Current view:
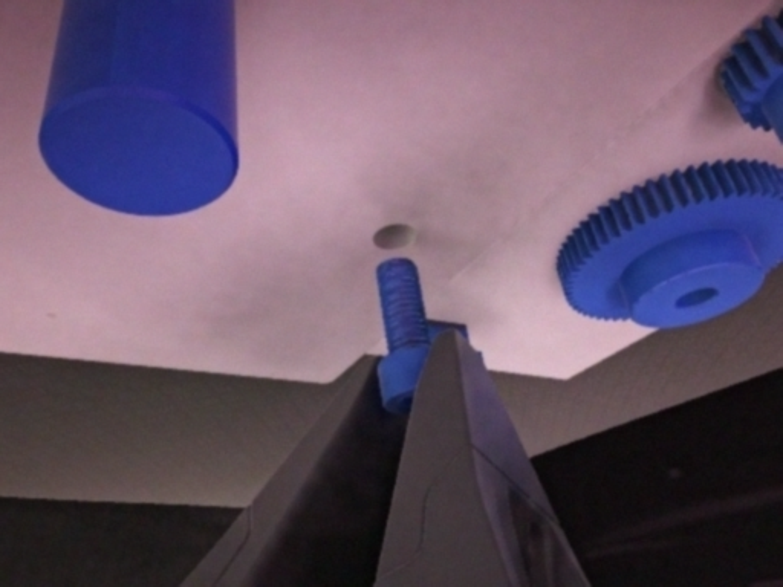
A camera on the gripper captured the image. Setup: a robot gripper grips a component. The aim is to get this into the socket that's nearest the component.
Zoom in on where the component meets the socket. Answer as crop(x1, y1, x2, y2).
crop(230, 130, 520, 420)
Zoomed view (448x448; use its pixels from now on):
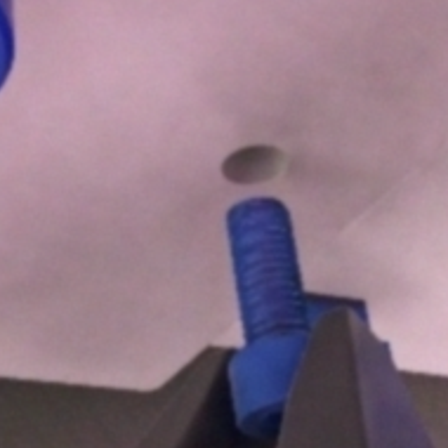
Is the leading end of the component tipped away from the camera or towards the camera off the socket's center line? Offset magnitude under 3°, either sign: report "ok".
ok
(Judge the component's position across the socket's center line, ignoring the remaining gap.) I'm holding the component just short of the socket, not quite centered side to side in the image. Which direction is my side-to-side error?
Leftward.
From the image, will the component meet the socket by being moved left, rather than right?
No
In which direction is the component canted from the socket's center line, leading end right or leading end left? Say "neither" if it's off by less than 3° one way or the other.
neither
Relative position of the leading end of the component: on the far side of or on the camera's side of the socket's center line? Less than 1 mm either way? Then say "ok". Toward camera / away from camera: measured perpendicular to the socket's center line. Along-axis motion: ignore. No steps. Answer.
camera's side
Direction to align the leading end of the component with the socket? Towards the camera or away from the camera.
away
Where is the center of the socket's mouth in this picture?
[255, 166]
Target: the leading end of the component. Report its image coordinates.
[257, 214]
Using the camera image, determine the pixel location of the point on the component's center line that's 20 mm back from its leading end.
[282, 354]
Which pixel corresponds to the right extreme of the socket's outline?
[288, 160]
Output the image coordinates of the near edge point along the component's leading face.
[254, 196]
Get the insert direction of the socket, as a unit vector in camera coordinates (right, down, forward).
[-0.14, -0.86, 0.49]
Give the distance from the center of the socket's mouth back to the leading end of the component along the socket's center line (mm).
9.1 mm
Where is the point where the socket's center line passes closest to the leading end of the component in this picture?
[264, 222]
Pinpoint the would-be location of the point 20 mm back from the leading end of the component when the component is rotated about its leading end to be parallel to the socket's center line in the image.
[281, 355]
